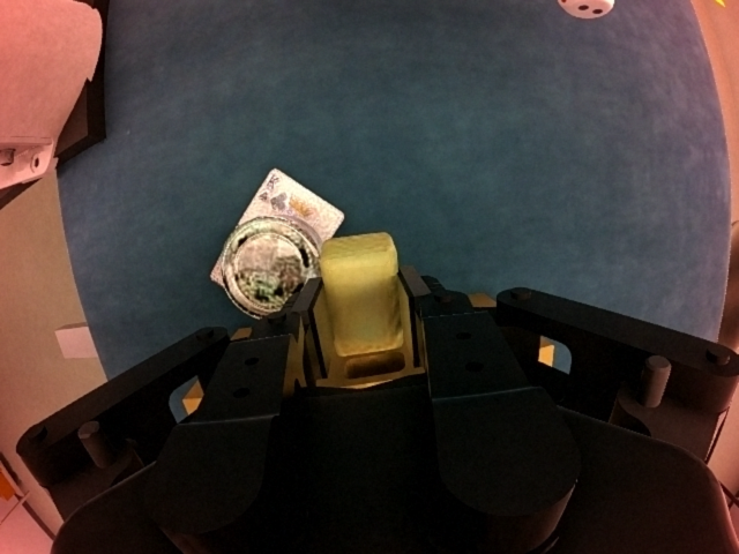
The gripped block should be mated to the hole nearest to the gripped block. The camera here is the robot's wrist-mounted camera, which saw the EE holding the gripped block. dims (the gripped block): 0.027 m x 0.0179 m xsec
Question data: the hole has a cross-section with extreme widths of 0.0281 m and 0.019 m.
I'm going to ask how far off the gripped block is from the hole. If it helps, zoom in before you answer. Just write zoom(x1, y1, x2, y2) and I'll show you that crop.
zoom(220, 190, 480, 450)
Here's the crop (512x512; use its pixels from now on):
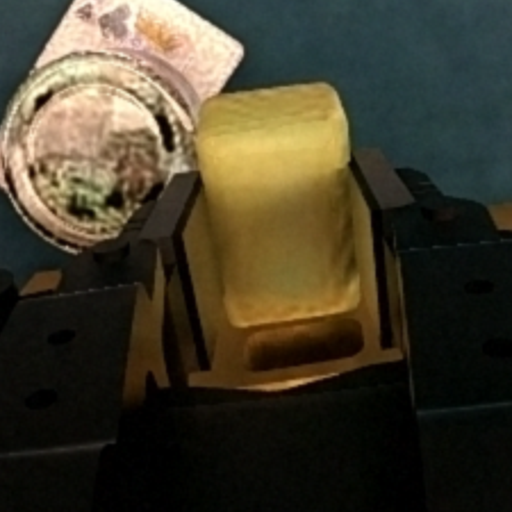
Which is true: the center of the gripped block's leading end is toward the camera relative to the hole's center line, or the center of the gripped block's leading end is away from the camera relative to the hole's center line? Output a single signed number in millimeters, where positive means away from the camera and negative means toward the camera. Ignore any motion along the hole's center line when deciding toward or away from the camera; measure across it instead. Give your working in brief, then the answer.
Leading end at (295, 303), hole at (303, 344)
Gap along the axis ≈ 16.0 mm
Pushed straight in, it lands at (306, 370)
Its miss has a component of 26.5 px toward the camera
Scale that way ≈ 2.25 px/mm
Offset = 26.5 / 2.25 = 11.8 mm
Final answer: -11.8
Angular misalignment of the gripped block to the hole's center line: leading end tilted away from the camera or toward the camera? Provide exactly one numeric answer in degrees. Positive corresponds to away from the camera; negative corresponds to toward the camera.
10
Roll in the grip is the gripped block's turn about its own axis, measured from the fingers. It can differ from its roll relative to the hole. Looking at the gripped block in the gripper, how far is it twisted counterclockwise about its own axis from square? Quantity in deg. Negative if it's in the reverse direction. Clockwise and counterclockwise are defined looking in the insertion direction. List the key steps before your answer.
Across its leading end, its midline runs from (232, 311) to (359, 294)
Square in the fingers, that would run from (232, 310) to (359, 294)
So it's rolled about 1° counterclockwise
Final answer: 1
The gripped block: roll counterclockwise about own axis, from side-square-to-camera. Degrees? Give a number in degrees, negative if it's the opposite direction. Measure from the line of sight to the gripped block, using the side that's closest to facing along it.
-1
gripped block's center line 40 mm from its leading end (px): (268, 114)
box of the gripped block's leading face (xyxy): [231, 275, 358, 332]
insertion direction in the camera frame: [0.14, 0.96, 0.23]
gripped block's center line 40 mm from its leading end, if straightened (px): (265, 106)
